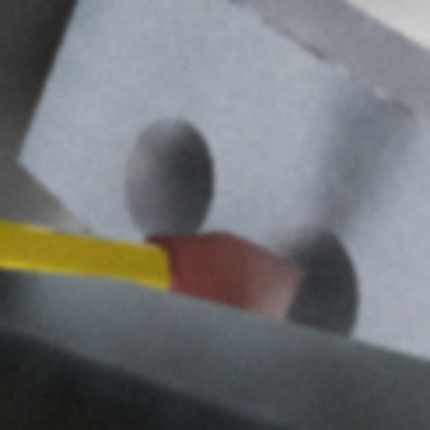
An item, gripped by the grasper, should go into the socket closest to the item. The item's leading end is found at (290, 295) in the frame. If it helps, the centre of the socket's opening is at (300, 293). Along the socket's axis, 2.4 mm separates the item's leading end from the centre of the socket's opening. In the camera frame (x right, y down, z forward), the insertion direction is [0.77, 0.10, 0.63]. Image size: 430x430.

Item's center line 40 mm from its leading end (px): (12, 257)
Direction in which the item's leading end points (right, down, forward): [0.82, 0.20, 0.54]
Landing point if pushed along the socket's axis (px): (303, 295)
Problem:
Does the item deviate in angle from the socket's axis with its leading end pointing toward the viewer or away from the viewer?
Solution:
Toward
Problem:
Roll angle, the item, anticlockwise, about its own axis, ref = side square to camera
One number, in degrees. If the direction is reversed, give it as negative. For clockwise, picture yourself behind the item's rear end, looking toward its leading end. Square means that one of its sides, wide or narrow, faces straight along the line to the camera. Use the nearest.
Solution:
-28
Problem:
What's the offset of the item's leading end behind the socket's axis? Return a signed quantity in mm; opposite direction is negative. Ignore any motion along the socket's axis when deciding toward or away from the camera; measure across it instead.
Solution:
-0.4
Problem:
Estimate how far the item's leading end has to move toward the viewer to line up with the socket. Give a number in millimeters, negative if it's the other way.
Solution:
-0.4
